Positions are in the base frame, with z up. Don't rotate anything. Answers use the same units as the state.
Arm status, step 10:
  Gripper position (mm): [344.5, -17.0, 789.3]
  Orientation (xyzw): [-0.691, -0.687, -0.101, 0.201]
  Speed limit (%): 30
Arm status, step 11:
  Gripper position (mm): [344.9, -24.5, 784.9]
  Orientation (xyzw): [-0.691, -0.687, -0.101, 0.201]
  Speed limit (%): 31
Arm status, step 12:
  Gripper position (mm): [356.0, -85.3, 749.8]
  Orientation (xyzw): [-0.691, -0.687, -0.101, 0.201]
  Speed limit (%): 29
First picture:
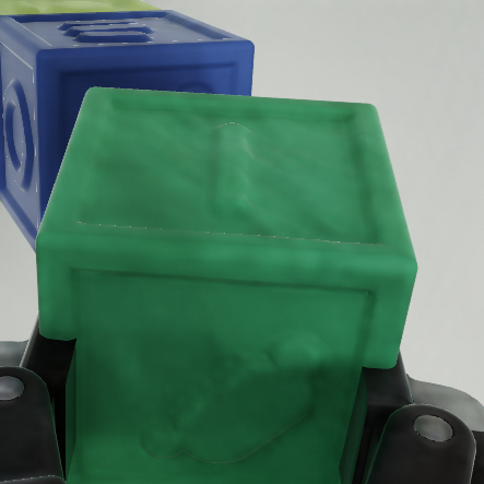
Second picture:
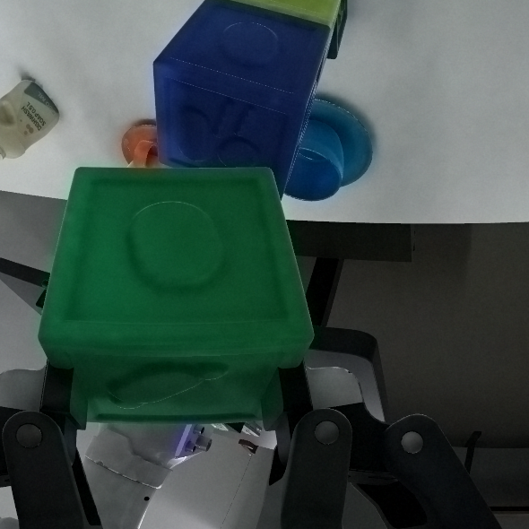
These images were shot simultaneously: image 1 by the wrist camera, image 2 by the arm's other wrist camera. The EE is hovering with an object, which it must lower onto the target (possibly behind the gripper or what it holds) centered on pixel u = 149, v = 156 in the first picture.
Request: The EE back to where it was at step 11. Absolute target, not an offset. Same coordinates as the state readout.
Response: [344.9, -24.5, 784.9]
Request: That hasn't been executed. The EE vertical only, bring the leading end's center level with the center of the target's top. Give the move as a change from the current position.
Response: [0.0, 0.0, -41.2]
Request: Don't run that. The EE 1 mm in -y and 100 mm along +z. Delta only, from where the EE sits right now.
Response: [0.0, -1.0, 100.0]
